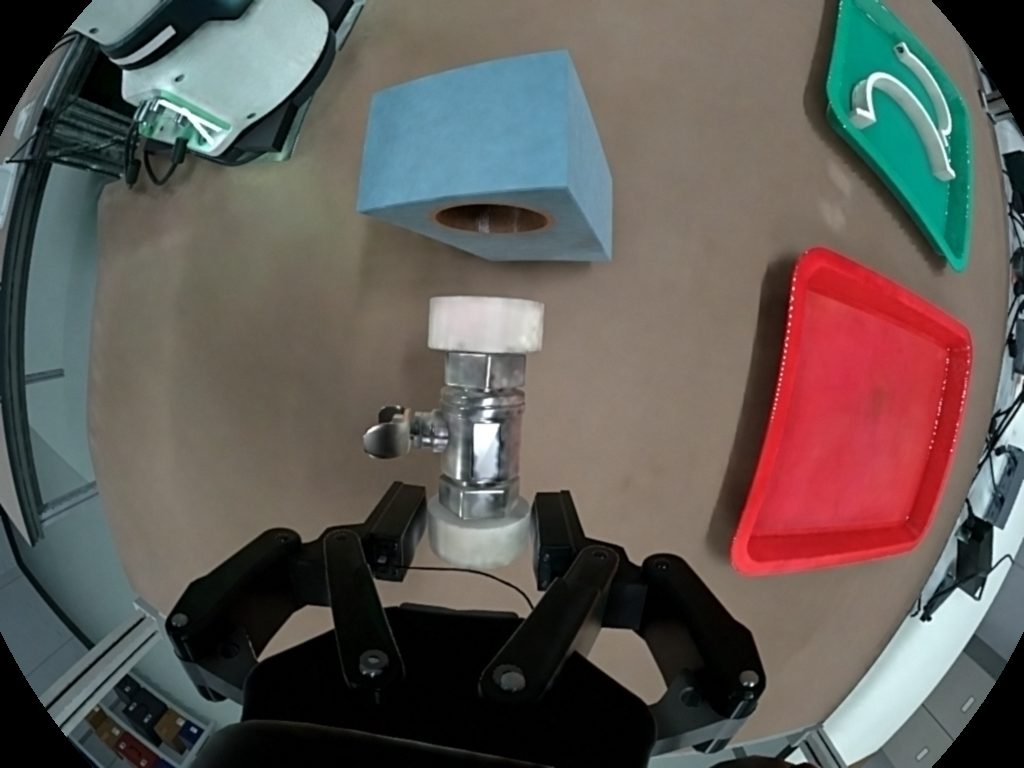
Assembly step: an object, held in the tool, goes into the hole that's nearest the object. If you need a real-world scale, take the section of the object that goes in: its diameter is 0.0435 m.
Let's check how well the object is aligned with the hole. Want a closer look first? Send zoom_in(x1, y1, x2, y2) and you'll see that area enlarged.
zoom_in(160, 150, 740, 730)
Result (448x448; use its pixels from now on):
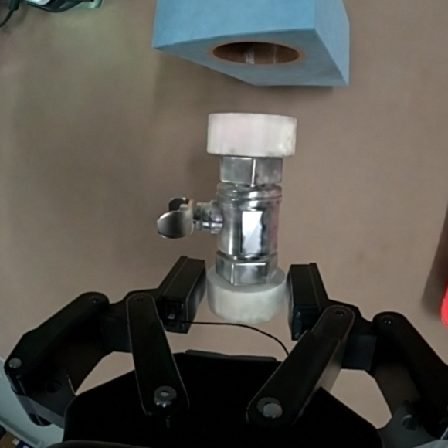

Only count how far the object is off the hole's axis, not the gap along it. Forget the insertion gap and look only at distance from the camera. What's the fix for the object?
Move it away from the camera.

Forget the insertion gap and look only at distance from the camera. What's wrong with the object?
Too close to the camera.

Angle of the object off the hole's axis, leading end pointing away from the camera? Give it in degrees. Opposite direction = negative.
1

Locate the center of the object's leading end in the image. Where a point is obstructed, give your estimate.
(252, 116)

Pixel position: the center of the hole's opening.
(256, 54)

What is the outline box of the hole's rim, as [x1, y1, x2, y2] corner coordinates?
[212, 41, 299, 64]

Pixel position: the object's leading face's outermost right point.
(296, 119)

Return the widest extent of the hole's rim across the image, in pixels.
88

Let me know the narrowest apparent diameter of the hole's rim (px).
22

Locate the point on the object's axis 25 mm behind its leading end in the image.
(250, 166)

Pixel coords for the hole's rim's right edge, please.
(299, 56)

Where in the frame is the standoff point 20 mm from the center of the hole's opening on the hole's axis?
(254, 91)

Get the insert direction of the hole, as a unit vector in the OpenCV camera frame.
[0.04, -0.99, -0.16]

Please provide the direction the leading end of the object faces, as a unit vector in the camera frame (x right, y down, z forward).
[0.05, -0.99, -0.14]

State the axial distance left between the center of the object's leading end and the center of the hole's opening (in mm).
33

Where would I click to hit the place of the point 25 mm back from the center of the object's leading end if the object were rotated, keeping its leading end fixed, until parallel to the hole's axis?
(250, 166)

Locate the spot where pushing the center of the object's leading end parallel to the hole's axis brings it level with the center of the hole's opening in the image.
(255, 52)

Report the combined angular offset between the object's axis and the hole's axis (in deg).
1
